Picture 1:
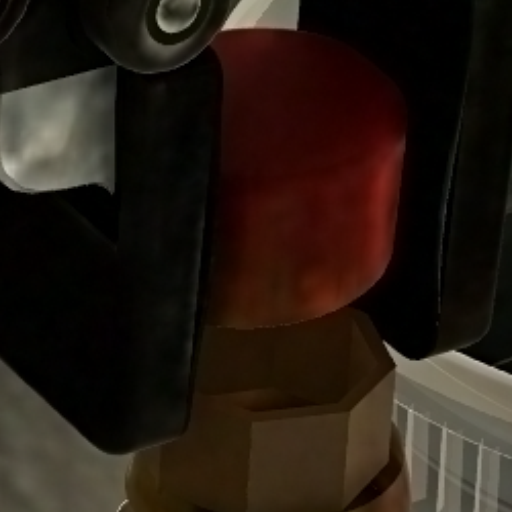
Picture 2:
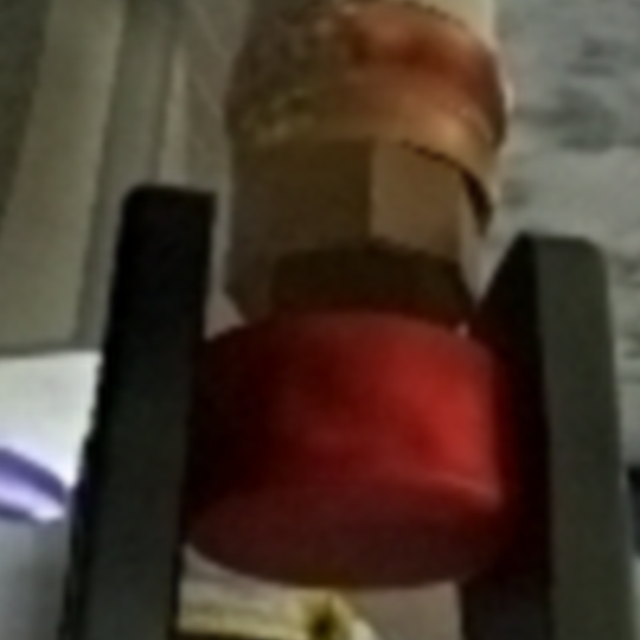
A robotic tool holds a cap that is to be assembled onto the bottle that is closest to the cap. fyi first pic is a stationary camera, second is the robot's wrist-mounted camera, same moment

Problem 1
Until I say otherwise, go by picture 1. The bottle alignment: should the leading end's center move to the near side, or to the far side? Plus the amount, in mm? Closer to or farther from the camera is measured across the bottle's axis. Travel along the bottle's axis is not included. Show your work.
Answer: Picture 1: leading end at [246, 243], bottle at [266, 351]
Picture 2: leading end at [343, 387], bottle at [351, 302]
Let g be the gap along the axis, d the offset away from picture 1's camera, and s the offset to the right in picture 1
s ≈ -2.3 mm
In picture 1 it looks 8.7 mm out along the axis: 0.84 g + 0.54 d = 8.7
In picture 2 it looks 6.7 mm out along the axis: 0.86 g - 0.35 d + 0.38 s = 6.7
Solving: g = 9.4 mm, d = 1.5 mm
Answer: 1.5 mm to the near side
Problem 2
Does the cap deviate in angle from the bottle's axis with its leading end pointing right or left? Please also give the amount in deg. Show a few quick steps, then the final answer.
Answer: Leading end at [246, 243]
10 mm back along its center line: [251, 138]
If it were straight, that would be at [253, 138]
The difference has a component of 1.5 px left
At about 12.42 px/mm, that's 1.5 / 12.42 = 0.1 mm
Its rear end leans asin(0.1 / 10) = 1° that way, so its leading end points right
Answer: 1° right
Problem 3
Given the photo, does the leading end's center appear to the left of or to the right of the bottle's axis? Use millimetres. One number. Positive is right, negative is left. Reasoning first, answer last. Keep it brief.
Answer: Leading end at [246, 243], bottle at [266, 351]
Gap along the axis ≈ 9.4 mm
Pushed straight on, it lands at [239, 340]
Its miss has a component of 27.5 px left
Scale that way ≈ 12.18 px/mm
Offset = 27.5 / 12.18 = 2.3 mm
Answer: -2.3
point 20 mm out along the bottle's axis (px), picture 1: [280, 143]
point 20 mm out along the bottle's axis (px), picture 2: [344, 525]
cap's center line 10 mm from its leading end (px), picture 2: [337, 504]
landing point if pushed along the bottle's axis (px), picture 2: [346, 285]
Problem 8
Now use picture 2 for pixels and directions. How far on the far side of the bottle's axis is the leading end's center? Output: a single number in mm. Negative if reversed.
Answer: -2.7
